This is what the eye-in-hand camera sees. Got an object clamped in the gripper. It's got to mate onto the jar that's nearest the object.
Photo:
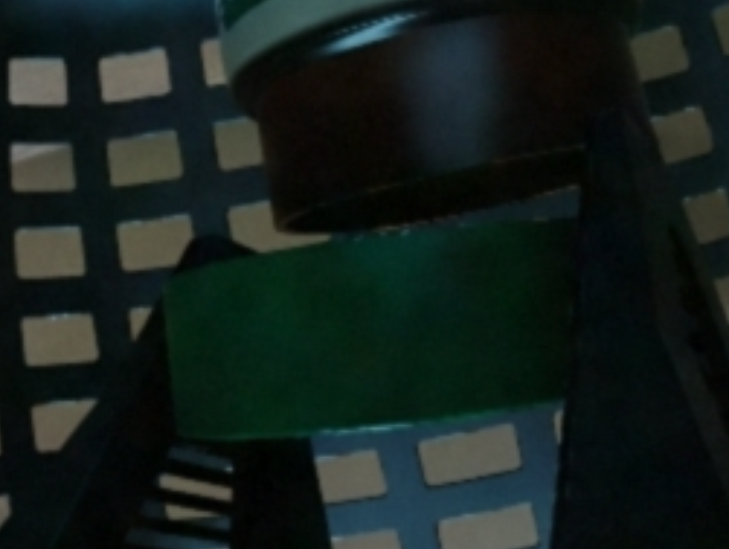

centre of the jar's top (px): (468, 195)
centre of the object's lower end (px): (405, 273)
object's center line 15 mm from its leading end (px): (419, 377)
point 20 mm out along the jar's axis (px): (497, 323)
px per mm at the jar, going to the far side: 0.8
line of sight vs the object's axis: 82 degrees
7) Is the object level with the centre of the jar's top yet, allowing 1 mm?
no
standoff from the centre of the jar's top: 10.1 mm
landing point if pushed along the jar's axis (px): (391, 204)
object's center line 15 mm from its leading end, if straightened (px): (427, 376)
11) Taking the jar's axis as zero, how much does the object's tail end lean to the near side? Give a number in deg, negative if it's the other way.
6
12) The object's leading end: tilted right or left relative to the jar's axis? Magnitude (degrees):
4 degrees right
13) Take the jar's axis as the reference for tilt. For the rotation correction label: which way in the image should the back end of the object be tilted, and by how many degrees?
Right, 4°
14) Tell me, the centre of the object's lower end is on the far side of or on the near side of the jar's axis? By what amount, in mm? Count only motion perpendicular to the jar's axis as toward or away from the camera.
Hard to tell from this view: somewhere between 17.0 mm to the near side and 2.0 mm to the near side. A closer look or another angle would help.
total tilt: 7 degrees
